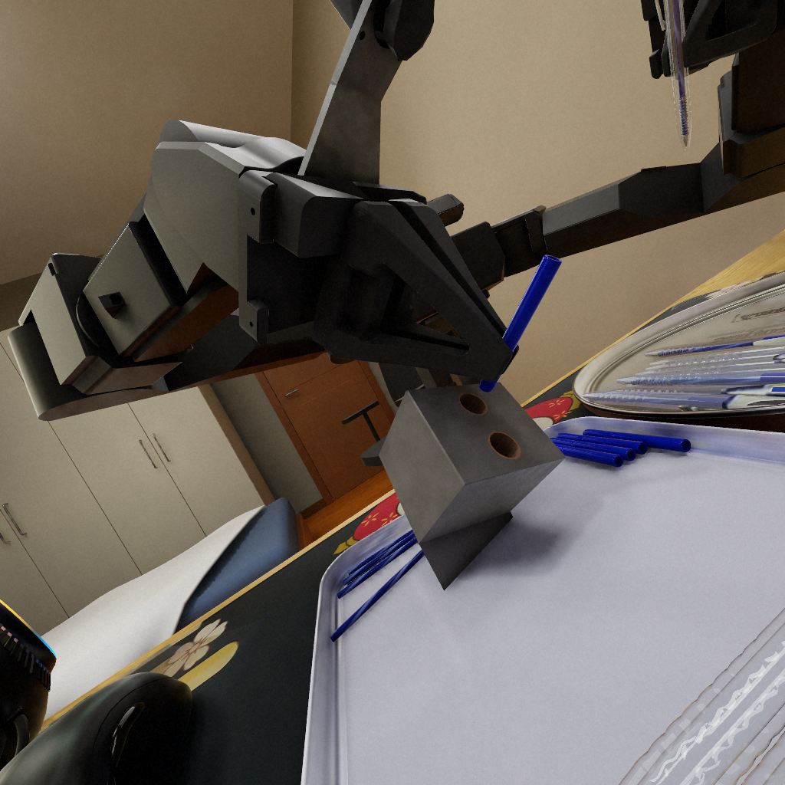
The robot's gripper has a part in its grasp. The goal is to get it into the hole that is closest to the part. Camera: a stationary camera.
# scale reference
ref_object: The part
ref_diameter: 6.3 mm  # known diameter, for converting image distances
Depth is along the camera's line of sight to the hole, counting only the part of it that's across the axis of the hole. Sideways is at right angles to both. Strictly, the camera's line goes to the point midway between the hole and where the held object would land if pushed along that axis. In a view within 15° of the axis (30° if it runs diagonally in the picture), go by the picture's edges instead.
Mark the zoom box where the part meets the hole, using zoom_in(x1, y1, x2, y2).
zoom_in(440, 330, 560, 450)
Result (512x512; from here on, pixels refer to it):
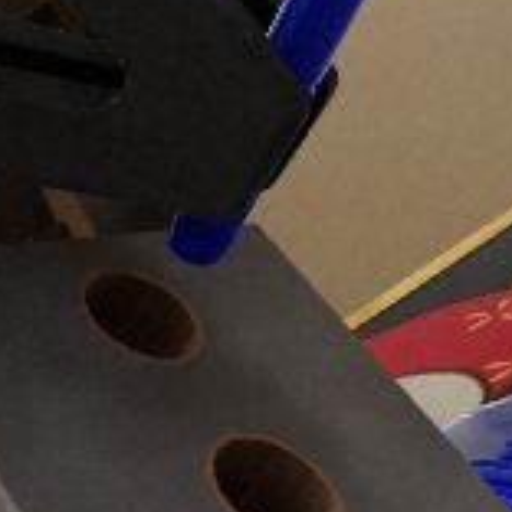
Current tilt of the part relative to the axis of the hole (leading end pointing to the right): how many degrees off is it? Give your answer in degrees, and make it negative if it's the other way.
3.8
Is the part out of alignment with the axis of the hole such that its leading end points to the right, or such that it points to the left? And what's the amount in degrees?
Right, 3.8°
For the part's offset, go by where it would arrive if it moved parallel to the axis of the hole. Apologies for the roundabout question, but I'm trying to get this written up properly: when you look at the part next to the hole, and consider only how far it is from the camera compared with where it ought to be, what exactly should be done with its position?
Move it closer to the camera
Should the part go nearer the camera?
Yes
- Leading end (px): (190, 252)
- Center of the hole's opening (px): (141, 314)
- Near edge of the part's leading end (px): (182, 266)
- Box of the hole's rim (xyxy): [85, 273, 196, 358]
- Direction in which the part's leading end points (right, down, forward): [-0.23, 0.76, 0.61]
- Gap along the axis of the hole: 6.6 mm
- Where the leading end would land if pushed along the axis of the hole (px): (161, 298)
